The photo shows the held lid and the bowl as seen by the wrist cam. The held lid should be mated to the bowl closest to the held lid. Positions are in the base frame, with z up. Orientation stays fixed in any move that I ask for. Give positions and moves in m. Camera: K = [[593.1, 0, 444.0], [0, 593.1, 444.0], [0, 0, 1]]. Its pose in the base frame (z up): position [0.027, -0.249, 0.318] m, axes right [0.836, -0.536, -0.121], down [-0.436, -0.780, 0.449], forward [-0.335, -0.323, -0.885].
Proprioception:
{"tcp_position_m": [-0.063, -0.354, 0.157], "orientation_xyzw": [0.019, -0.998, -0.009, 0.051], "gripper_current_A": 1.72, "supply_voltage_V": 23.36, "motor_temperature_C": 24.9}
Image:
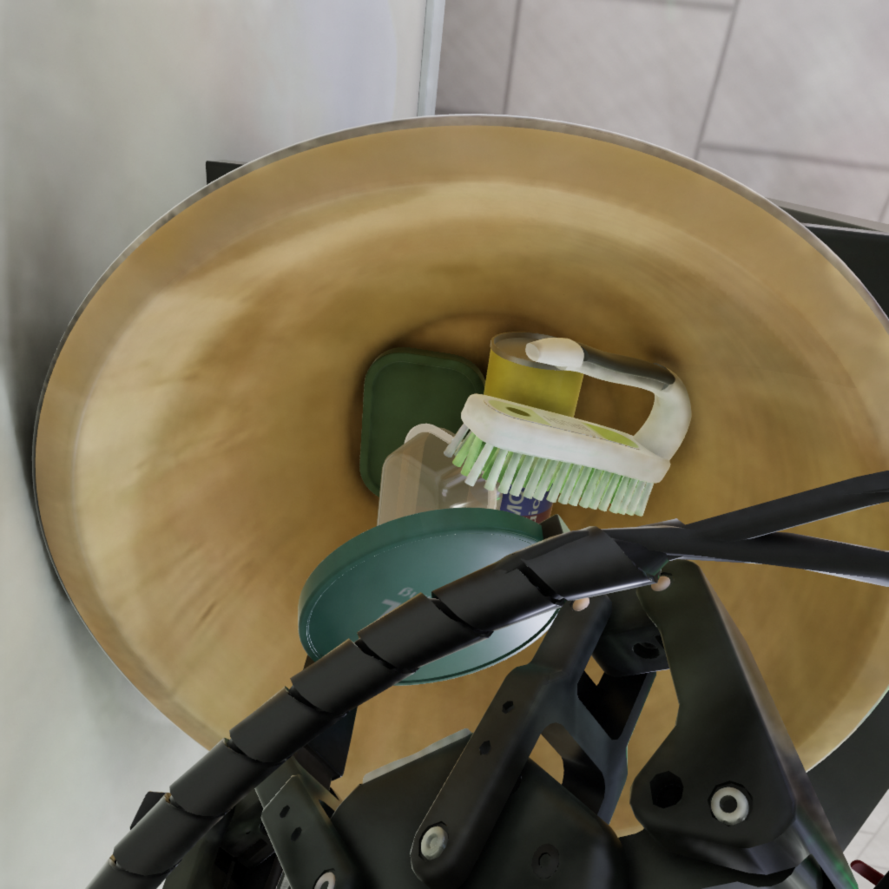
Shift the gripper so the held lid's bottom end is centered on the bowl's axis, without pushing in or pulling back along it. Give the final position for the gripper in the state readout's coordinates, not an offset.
[-0.070, -0.372, 0.157]
